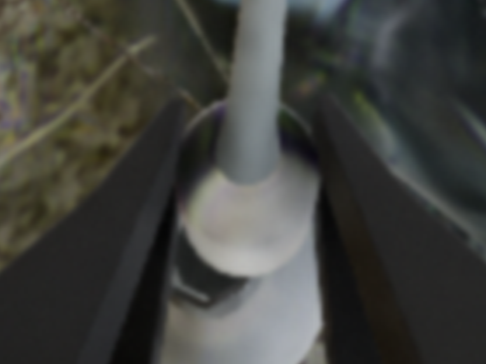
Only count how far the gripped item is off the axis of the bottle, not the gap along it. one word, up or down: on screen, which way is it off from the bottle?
up
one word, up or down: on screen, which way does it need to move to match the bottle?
down
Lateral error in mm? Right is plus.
7.8 mm
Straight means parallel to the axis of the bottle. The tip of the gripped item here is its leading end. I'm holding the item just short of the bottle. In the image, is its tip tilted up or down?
Down
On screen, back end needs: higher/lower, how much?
Lower, 11°
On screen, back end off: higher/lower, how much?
Higher, 11°
